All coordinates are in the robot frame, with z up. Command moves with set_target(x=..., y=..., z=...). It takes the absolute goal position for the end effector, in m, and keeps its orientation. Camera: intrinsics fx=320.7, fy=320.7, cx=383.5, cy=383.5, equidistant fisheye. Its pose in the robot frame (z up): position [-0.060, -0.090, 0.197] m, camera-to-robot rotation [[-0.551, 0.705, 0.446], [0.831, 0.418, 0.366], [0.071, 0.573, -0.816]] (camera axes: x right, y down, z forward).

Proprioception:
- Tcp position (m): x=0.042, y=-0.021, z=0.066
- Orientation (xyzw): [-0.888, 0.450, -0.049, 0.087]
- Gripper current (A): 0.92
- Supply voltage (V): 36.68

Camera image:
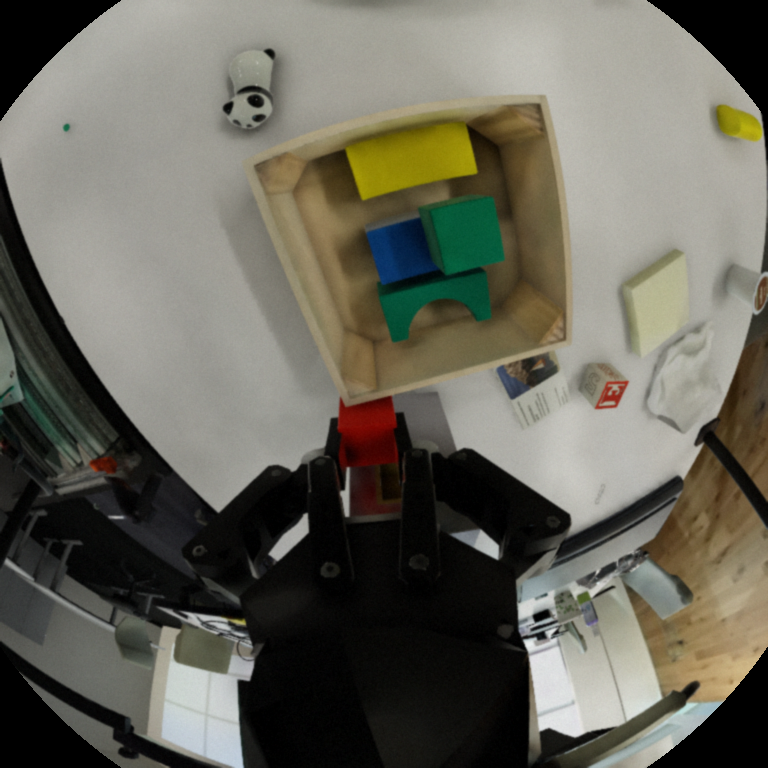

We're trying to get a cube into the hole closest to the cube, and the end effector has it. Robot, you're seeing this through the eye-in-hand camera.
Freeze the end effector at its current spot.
set_target(x=0.042, y=-0.021, z=0.066)
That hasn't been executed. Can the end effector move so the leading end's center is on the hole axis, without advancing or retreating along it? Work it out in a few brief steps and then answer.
Now at x=0.042, y=-0.021, z=0.066
Move by x=-0.011, y=0.015, z=0.012
x: 0.042 - 0.011 = 0.031
y: -0.021 + 0.015 = -0.006
z: 0.066 + 0.012 = 0.078
Final answer: set_target(x=0.031, y=-0.006, z=0.078)
